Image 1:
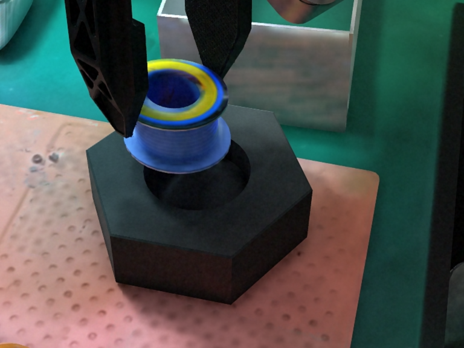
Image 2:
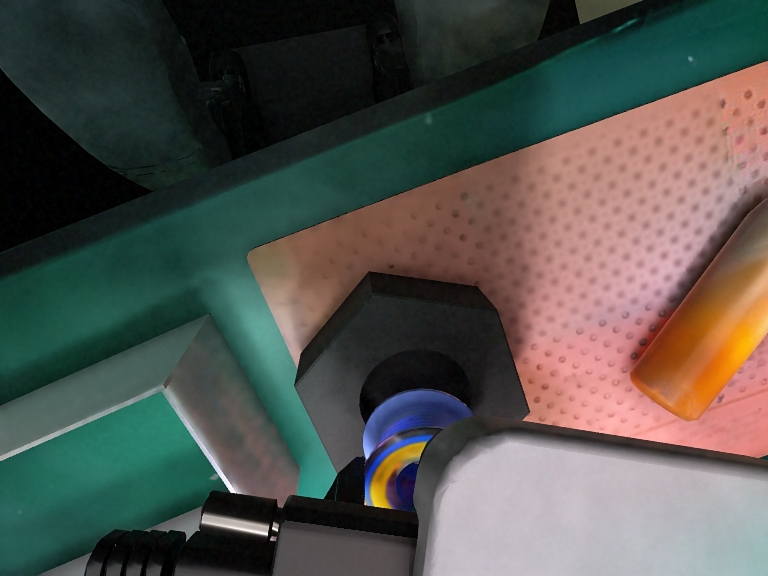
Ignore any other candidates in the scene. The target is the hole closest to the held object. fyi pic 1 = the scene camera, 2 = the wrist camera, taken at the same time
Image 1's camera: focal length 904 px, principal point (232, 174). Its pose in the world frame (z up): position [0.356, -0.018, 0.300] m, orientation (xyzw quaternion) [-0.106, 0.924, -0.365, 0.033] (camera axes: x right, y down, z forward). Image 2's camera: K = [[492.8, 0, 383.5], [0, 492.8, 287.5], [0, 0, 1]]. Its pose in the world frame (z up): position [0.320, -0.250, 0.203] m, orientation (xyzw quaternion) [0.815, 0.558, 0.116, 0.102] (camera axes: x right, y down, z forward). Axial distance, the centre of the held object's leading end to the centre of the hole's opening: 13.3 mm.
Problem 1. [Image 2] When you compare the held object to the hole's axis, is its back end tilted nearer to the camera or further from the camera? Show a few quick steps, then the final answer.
Leading end at (421, 440)
10 mm back along its center line: (422, 456)
If it were straight, that would be at (425, 457)
The difference has a component of 1.0 px nearer to the camera
At about 2.4 px/mm, that's 1.0 / 2.4 = 0.4 mm
Its back end leans asin(0.4 / 10) = 2° that way, so its leading end points further from the camera
=> Nearer

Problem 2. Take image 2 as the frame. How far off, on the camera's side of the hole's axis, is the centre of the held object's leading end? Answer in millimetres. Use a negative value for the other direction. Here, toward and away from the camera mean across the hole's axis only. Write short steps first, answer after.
Image 2: leading end at (421, 440), hole at (415, 400)
Image 1: leading end at (177, 137), hole at (197, 168)
Let g be the gap along the axis, d the offset away from image 2's camera, and s the offset to the right in image 2
s ≈ -1.7 mm
In image 2 it looks 14.5 mm out along the axis: 0.52 g + 0.86 d + 0.01 s = 14.5
In image 1 it looks -7.6 mm across the axis (right is positive): -0.93 d - 0.37 s = -7.6
Solving: g = 13.3 mm, d = 8.8 mm
=> -8.8

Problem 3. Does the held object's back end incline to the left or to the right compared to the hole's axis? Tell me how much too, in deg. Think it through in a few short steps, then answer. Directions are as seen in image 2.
Leading end at (421, 440)
10 mm back along its center line: (422, 456)
If it were straight, that would be at (425, 457)
The difference has a component of 3.2 px to the left
At about 2.85 px/mm, that's 3.2 / 2.85 = 1.1 mm
Its back end leans asin(1.1 / 10) = 6° that way, so its leading end points to the right
=> 6 deg left
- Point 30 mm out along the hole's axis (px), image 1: (196, 114)
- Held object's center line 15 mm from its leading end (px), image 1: (179, 107)
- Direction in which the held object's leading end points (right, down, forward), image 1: [-0.09, 0.74, 0.66]
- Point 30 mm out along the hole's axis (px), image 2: (428, 446)
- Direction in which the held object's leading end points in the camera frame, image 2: [0.04, -0.29, 0.96]
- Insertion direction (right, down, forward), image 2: [-0.08, -0.30, 0.95]
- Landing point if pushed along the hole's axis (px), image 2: (416, 420)
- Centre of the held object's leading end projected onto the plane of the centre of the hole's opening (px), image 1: (178, 160)
